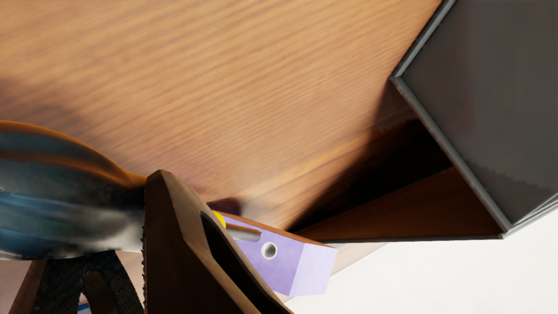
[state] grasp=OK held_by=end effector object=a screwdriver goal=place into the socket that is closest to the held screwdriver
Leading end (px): (259, 236)
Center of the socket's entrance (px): (269, 250)
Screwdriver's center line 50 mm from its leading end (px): (206, 226)
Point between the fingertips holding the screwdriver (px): (128, 208)
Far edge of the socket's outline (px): (262, 249)
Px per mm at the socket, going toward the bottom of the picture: 2.4
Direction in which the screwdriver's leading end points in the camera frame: [0.29, 0.20, 0.94]
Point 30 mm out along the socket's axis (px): (238, 246)

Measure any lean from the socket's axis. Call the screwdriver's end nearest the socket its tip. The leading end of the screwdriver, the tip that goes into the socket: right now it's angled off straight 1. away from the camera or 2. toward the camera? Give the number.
1

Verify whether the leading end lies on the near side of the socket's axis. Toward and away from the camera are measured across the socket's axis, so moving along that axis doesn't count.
Yes

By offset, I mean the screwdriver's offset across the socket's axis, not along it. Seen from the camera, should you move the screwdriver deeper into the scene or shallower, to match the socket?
Deeper

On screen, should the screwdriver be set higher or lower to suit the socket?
lower

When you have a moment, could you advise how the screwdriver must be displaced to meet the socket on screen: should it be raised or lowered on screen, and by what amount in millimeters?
Lowered, 4.9 mm
